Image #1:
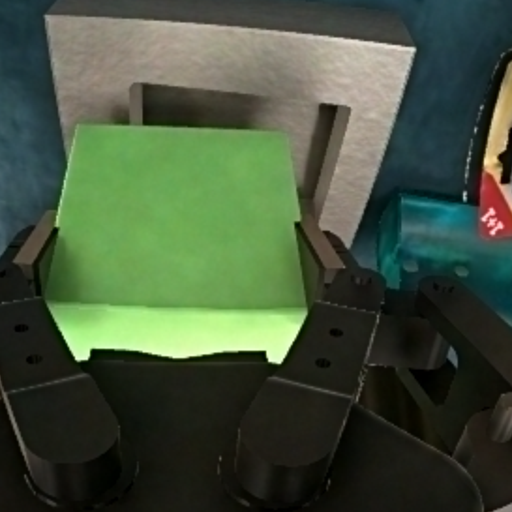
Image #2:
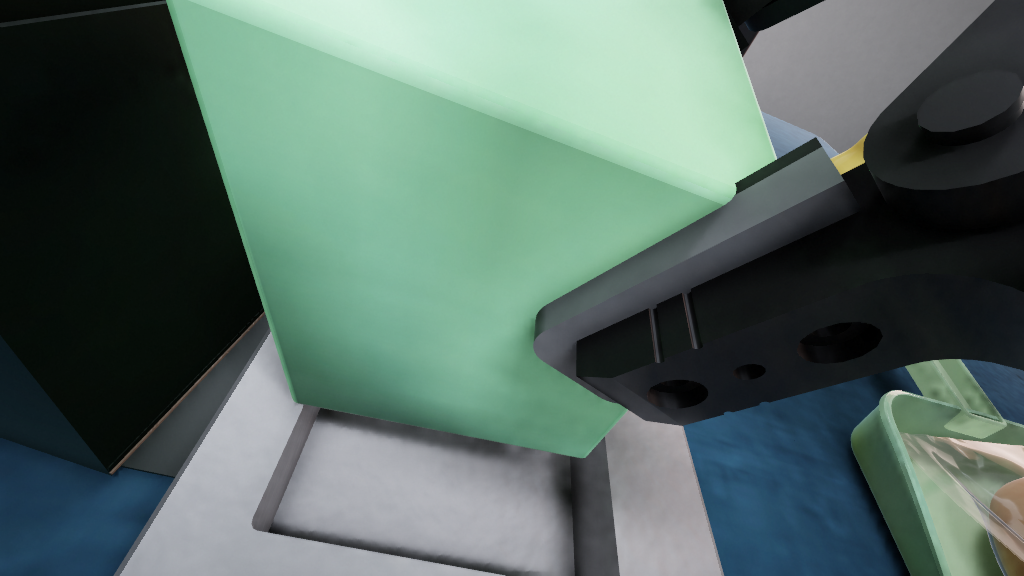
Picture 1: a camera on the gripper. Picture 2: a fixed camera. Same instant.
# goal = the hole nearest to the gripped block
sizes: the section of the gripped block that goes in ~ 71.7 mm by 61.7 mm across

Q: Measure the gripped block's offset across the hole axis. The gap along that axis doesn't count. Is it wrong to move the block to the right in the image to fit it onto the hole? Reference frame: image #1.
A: No

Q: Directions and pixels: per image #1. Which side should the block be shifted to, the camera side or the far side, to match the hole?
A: The camera side, 6.6 mm.

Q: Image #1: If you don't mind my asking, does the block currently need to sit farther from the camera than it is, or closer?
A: closer

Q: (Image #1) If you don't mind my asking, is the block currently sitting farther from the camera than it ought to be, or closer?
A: farther

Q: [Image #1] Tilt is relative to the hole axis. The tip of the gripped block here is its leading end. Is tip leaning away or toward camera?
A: toward

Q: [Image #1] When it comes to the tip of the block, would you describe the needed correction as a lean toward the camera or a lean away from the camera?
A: Away

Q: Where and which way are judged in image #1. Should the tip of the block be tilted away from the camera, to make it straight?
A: Yes

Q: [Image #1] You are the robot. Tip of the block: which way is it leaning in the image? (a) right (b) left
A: b

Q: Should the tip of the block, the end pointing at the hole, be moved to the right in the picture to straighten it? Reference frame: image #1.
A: Yes

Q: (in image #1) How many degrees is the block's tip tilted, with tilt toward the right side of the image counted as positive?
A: -6°
